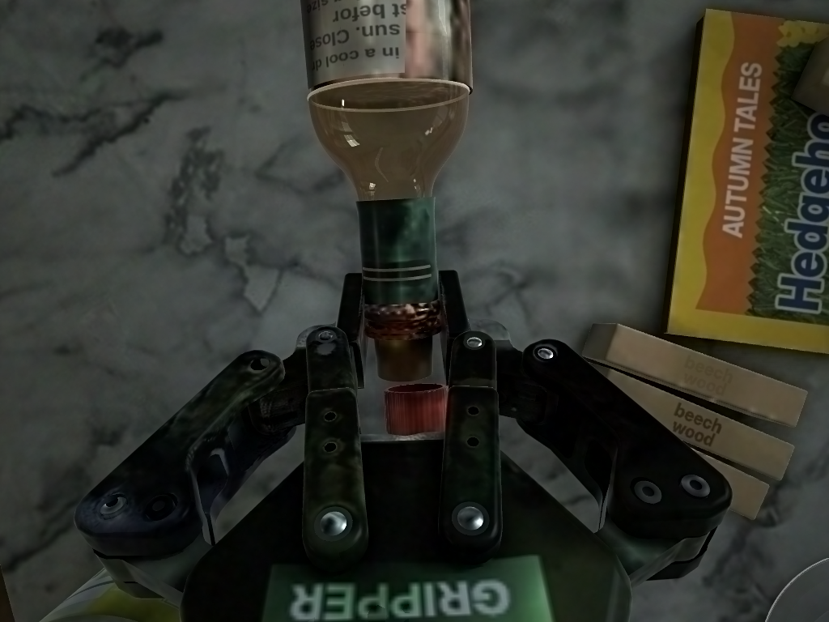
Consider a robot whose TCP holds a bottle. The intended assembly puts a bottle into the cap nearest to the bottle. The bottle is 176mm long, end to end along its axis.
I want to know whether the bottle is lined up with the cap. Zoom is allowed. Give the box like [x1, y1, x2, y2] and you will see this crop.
[280, 180, 550, 450]
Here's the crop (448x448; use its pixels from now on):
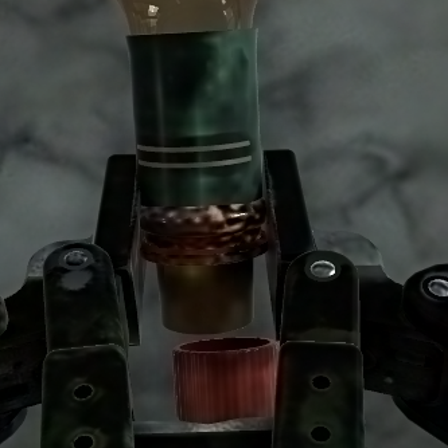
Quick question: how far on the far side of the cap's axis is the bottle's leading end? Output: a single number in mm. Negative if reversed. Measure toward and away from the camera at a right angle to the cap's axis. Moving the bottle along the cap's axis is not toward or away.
-12.0
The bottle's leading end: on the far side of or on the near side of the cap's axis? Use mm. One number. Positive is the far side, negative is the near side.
-12.0
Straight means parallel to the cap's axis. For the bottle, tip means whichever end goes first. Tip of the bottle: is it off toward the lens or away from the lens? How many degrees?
Away from the lens, 12°
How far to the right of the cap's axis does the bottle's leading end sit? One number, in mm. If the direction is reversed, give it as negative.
-3.3
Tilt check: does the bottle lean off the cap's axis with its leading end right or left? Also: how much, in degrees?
0°
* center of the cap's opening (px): x=224, y=344
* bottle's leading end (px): x=207, y=320
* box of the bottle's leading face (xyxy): [161, 306, 253, 336]
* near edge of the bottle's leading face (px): x=208, y=335
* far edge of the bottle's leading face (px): x=207, y=306
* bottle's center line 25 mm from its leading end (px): x=201, y=202
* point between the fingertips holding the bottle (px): x=202, y=187
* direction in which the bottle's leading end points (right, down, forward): [0.05, 0.98, 0.21]
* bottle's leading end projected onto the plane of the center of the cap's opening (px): x=209, y=354
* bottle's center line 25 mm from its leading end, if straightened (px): x=200, y=200
